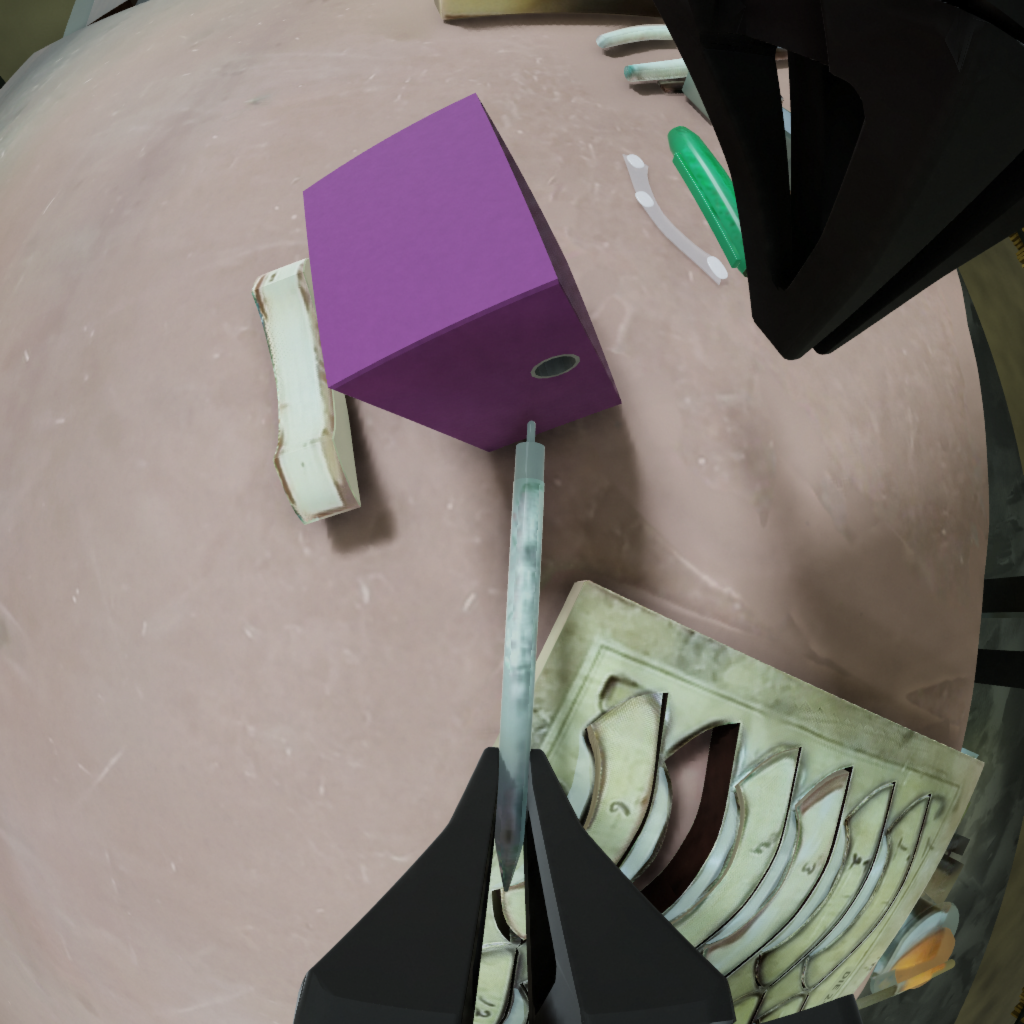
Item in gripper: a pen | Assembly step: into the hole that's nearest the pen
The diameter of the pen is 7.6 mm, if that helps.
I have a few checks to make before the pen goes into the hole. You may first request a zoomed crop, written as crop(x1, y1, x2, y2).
crop(410, 350, 630, 570)
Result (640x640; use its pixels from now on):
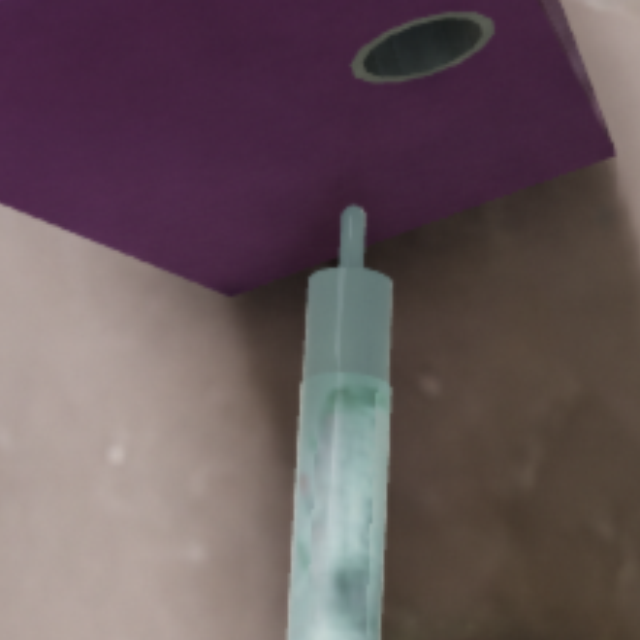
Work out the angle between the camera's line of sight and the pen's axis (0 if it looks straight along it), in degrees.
66.1°
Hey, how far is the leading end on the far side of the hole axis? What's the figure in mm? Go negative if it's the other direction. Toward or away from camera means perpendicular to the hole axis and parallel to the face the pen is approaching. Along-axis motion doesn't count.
15.3
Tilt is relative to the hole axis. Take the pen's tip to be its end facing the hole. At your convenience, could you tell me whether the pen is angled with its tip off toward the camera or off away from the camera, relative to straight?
Away
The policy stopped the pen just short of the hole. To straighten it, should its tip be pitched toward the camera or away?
Its tip should be pitched toward the camera.
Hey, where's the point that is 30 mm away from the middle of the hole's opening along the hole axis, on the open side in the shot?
[541, 408]
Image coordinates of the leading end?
[353, 206]
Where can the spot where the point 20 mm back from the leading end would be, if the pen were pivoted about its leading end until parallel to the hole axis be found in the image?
[420, 422]
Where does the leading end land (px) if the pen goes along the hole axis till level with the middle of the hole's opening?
[334, 144]
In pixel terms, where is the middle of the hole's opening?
[423, 48]
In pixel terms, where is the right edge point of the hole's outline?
[483, 30]
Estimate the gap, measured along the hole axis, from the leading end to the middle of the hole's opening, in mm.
6.0 mm
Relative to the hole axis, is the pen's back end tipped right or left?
Left
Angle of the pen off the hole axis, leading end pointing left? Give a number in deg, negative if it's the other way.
-17.7
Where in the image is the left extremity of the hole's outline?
[362, 67]
